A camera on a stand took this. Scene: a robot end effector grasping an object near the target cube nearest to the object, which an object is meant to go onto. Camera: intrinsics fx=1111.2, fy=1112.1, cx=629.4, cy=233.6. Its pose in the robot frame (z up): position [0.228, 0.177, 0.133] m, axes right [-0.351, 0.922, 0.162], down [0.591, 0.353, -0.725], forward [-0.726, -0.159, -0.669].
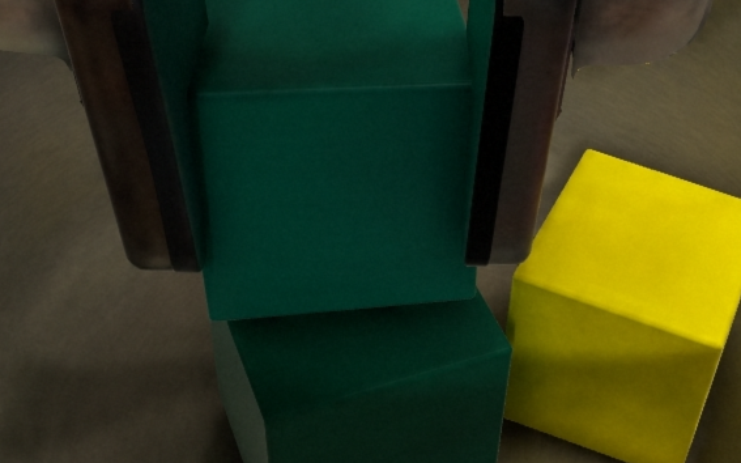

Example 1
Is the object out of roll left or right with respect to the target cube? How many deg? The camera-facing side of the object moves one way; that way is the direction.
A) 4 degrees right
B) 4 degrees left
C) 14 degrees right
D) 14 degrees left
D
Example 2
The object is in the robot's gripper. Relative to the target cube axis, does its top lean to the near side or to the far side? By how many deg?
Far side, 5 degrees
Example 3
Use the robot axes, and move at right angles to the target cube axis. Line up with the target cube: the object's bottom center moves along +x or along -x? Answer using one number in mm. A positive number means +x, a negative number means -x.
5.3
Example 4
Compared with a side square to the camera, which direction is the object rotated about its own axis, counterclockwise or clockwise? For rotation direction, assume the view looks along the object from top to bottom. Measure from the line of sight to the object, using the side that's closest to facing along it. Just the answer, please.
Counterclockwise
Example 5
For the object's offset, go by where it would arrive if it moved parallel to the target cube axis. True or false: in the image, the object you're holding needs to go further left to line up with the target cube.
False
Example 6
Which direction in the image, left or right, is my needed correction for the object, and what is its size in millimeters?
Right, 1.8 mm
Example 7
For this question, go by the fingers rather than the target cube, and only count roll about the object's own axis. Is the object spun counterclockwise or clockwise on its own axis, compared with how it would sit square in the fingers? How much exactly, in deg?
Counterclockwise, 7 degrees
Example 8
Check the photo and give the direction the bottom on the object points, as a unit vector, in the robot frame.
[0.07, 0.07, -1.00]
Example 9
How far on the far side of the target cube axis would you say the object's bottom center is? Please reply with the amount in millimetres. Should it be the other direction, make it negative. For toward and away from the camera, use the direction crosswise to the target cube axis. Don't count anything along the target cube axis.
7.4
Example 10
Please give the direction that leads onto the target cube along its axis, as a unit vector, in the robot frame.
[0.00, 0.00, -1.00]
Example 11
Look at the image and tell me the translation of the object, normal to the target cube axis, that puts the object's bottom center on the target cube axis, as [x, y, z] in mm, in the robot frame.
[5.3, 5.4, 0.0]
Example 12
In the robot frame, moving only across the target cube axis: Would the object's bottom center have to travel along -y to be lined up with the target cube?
No
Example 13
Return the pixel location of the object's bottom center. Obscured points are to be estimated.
(338, 232)
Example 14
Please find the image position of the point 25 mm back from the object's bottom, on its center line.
(328, 52)
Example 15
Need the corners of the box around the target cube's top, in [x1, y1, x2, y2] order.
[196, 192, 516, 423]
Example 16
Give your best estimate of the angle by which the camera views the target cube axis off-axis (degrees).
43 degrees
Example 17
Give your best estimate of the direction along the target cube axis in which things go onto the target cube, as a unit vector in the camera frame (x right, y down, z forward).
[-0.16, 0.73, 0.67]
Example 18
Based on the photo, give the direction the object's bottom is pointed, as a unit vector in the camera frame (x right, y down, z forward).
[-0.12, 0.79, 0.61]
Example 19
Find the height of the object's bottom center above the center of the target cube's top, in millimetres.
3.3 mm
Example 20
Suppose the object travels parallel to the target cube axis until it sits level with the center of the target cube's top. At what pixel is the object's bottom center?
(338, 251)
